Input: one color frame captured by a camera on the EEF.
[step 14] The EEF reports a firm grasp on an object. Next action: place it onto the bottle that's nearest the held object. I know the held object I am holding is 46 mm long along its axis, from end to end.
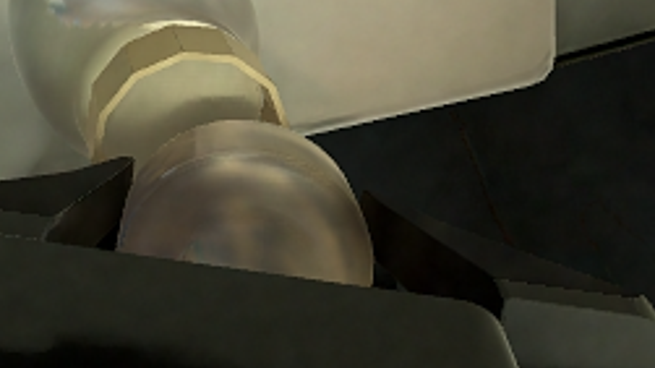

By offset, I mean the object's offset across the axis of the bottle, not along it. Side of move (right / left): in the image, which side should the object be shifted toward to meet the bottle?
Left

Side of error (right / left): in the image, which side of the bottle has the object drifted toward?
Right

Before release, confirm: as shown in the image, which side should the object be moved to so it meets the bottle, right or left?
Left

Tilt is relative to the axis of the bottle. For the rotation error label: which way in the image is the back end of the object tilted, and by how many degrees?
Left, 12°

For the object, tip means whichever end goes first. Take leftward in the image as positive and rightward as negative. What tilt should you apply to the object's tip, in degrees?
12°

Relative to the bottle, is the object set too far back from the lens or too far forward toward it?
Too far back from the lens, 13 mm.

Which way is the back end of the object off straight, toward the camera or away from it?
Toward the camera, by 12°.

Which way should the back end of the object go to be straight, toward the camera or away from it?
Away from the camera, by 12°.
